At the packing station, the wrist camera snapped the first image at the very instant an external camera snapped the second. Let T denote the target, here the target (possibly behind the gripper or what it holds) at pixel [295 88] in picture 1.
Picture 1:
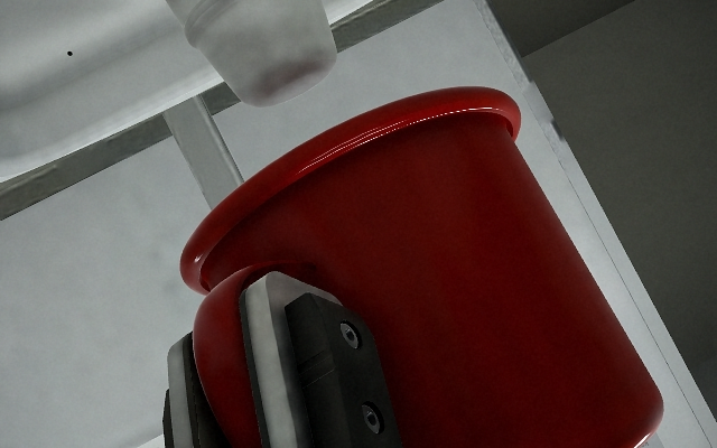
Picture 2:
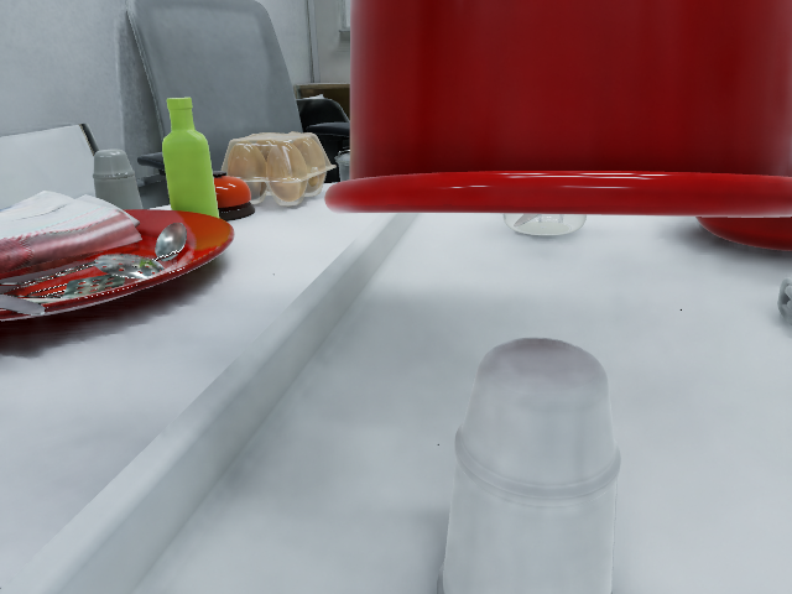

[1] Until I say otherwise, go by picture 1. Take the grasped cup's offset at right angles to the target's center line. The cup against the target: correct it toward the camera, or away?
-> away

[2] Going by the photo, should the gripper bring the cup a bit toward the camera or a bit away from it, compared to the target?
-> A bit away from the camera, 3.5 mm.

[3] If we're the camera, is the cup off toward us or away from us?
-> toward us

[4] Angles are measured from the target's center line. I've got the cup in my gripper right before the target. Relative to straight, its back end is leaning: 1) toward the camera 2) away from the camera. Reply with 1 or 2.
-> 1

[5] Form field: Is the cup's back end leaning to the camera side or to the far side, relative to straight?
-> The back end leans 13° to the camera side.
